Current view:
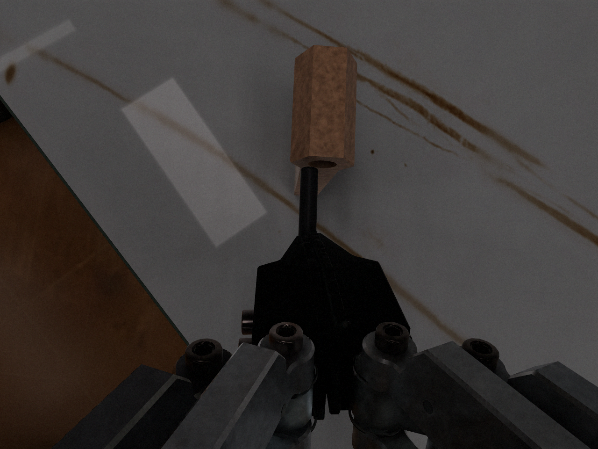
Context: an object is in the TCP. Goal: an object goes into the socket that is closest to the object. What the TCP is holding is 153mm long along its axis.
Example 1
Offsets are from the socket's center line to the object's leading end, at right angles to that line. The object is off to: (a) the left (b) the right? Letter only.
a
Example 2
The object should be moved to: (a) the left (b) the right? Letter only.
b
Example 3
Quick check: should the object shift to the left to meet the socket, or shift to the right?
It should shift to the right.
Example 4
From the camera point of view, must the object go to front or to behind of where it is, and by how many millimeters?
To behind, 3 mm
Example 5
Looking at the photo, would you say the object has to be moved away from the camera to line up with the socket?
Yes
